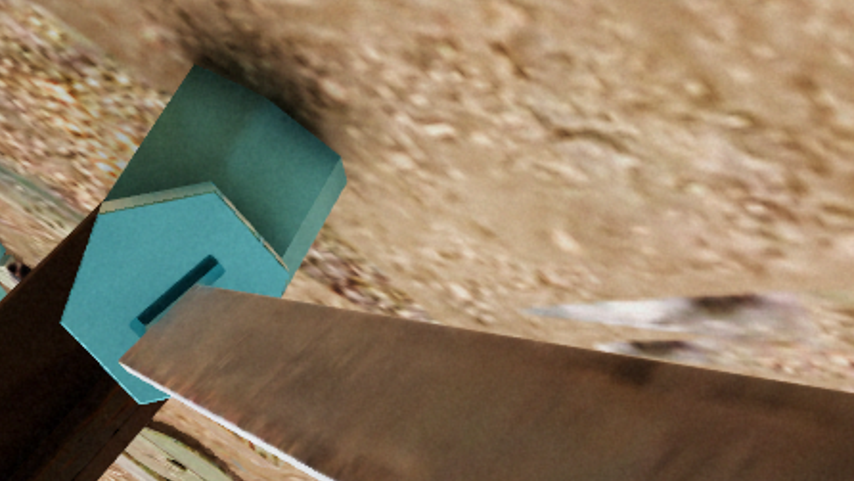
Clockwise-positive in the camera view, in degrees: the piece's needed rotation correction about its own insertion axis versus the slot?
2°

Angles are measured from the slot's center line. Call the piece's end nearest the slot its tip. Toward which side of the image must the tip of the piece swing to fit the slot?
Right

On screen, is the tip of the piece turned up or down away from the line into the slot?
down

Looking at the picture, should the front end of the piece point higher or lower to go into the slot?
higher

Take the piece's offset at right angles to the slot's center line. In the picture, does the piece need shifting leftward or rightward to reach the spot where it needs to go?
It needs shifting rightward.

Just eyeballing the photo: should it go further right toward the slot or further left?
It should go further right.
